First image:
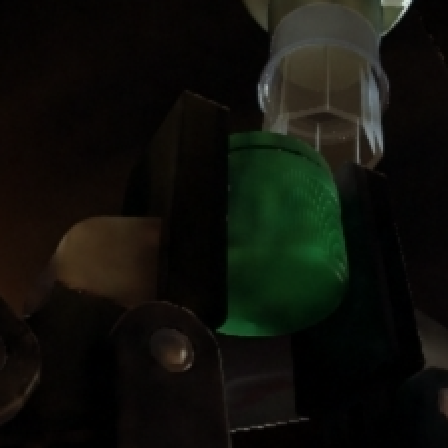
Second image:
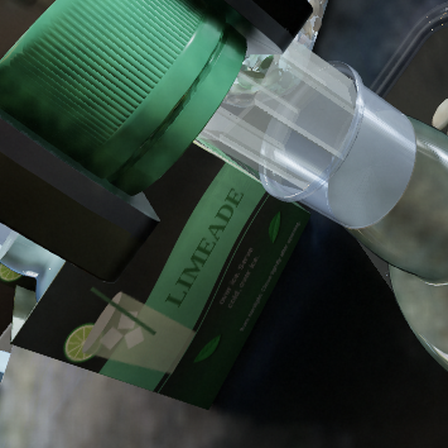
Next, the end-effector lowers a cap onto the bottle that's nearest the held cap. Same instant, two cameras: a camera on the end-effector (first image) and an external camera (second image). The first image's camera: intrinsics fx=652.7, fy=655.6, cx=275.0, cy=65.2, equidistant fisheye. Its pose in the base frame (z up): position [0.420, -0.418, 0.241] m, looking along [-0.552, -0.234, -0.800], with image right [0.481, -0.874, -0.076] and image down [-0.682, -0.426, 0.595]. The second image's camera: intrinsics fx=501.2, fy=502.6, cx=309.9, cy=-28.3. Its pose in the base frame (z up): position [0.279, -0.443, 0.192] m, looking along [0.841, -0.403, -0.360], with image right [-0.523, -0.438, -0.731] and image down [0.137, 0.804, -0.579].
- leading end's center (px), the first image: [256, 187]
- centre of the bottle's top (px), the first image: [321, 151]
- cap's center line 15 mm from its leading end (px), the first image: [259, 262]
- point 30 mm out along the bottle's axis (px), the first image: [315, 303]
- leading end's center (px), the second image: [185, 110]
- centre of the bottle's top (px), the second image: [238, 80]
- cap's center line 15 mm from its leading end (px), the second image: [94, 41]
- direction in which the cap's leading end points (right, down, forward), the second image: [0.71, 0.65, 0.25]
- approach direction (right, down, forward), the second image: [0.73, 0.58, 0.36]
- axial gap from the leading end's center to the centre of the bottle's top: 7.3 mm
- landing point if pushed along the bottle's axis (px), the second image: [228, 135]
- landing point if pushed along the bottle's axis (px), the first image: [260, 156]
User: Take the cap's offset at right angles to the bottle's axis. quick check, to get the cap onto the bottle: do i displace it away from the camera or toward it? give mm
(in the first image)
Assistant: toward the camera, 2.3 mm
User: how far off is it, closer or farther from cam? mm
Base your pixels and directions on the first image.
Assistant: farther, 2.3 mm
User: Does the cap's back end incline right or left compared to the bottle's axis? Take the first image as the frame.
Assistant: right
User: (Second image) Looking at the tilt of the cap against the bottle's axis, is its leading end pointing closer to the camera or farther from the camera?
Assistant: closer
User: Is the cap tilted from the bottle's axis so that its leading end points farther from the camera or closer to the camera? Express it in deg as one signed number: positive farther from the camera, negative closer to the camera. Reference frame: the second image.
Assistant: -4.8
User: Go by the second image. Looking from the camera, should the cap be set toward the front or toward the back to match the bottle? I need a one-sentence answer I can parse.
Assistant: It should be set toward the back.
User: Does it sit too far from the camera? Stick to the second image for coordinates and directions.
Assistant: No.
